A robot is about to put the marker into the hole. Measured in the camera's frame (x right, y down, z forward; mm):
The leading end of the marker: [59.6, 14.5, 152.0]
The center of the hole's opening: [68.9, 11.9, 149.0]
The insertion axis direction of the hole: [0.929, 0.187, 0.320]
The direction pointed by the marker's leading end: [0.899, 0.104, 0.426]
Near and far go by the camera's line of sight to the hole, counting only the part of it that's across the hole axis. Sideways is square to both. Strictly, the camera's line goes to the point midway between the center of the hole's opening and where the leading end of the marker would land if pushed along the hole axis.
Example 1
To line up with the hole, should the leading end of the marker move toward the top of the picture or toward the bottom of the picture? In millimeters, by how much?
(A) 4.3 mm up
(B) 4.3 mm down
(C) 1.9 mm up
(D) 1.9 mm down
A
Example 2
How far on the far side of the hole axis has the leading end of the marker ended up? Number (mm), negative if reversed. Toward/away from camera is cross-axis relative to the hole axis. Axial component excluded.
5.6
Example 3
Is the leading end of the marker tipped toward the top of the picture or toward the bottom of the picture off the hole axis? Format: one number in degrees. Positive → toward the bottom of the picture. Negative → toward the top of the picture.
-4
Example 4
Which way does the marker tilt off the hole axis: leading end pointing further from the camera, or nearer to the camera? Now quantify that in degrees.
7 degrees further
